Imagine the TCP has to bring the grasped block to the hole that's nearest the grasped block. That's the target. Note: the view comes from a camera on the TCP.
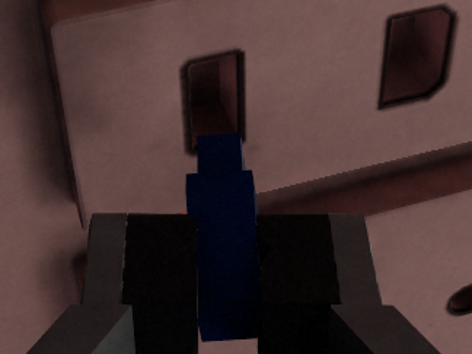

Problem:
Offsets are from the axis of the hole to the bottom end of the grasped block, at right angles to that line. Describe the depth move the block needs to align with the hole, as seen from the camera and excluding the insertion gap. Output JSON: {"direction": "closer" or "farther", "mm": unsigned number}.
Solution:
{"direction": "farther", "mm": 4.2}

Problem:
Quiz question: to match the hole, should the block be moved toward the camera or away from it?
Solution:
Away from it

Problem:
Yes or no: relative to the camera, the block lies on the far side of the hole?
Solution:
No

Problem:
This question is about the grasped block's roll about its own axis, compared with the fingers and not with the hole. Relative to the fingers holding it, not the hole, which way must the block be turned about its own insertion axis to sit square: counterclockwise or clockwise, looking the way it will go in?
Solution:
Clockwise

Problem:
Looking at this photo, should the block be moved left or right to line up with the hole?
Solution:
It should be moved right.

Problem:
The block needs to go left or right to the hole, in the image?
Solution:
Right

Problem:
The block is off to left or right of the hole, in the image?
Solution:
Left

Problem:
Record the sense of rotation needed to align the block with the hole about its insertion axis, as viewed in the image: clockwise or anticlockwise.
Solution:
clockwise

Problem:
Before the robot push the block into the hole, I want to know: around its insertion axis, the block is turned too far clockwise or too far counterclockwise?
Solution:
Too far counterclockwise

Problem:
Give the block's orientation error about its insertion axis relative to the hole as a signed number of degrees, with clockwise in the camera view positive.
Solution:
-5.7°

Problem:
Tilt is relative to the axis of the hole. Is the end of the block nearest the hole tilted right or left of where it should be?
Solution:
right
